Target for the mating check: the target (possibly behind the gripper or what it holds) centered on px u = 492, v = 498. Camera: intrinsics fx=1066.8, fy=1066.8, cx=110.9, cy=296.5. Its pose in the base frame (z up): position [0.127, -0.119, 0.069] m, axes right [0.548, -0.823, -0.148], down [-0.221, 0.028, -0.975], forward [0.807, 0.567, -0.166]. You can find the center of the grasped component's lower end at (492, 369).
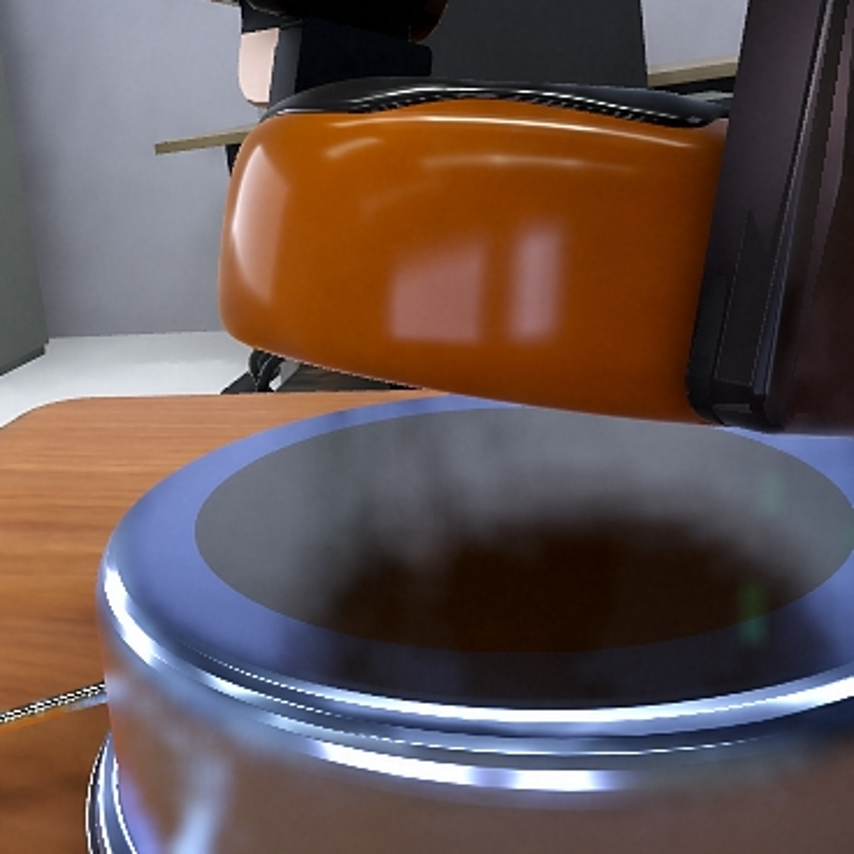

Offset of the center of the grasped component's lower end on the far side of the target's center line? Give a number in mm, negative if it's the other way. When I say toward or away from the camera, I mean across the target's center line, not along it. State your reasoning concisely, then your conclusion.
Lower end at (492, 369), target at (492, 498)
Gap along the axis ≈ 14.8 mm
Pushed straight on, it lands at (504, 501)
Its miss has a component of 3.3 px nearer to the camera
Scale that way ≈ 3.52 px/mm
Offset = 3.3 / 3.52 = 0.9 mm
Answer: -0.9
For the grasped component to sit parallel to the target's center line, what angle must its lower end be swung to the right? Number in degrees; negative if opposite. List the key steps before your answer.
Lower end at (492, 369)
20 mm back along its center line: (519, 181)
If it were straight, that would be at (474, 182)
The difference has a component of 45.3 px to the right
At about 10.29 px/mm, that's 45.3 / 10.29 = 4.4 mm
Its top leans asin(4.4 / 20) = 13° that way, so its lower end points to the left
Answer: 13
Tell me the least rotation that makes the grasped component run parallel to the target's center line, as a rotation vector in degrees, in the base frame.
[-10, -13, 0]
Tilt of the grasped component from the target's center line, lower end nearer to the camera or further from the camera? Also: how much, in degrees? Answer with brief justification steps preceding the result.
If it were straight, the grasped component would be seen about 74° from end-on
It's seen about 84° from end-on
Its top leans 84 - 74 = 10° further from the camera, so its lower end points nearer to the camera
Answer: Nearer, 10°
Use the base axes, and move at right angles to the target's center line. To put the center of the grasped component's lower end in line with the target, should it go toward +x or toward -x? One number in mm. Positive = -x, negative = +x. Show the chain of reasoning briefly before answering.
Move to the right ≈ -1.1 mm, along [0.27, -0.96, 0.00]
Move further from the camera ≈ 0.9 mm, along [0.96, 0.27, 0.00]
x: -1.1 × 0.27 + 0.9 × 0.96 = 0.6 mm
Answer: -0.6
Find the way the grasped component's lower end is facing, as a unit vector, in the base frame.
[-0.22, 0.17, -0.96]
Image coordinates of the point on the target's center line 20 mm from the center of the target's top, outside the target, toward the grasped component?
(476, 320)
